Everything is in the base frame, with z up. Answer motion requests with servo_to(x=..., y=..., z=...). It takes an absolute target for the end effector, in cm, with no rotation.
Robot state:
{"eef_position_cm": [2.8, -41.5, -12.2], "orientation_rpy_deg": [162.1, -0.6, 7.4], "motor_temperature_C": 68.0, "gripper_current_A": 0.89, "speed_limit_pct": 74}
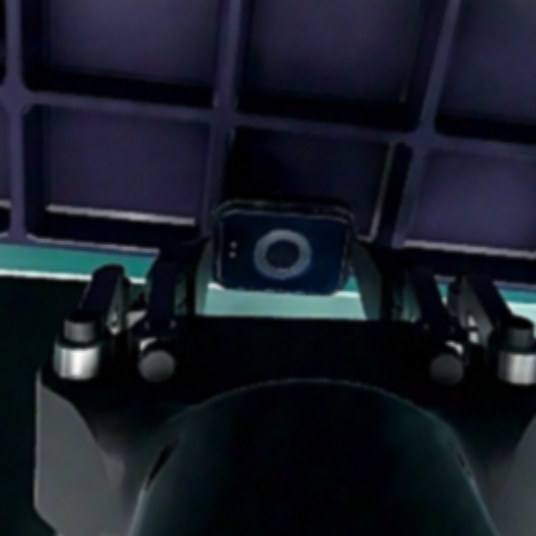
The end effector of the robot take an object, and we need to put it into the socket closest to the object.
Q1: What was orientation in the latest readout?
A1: [162.1, -0.6, 7.4]
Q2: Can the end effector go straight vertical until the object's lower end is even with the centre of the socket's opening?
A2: servo_to(x=2.8, y=-41.5, z=-12.9)
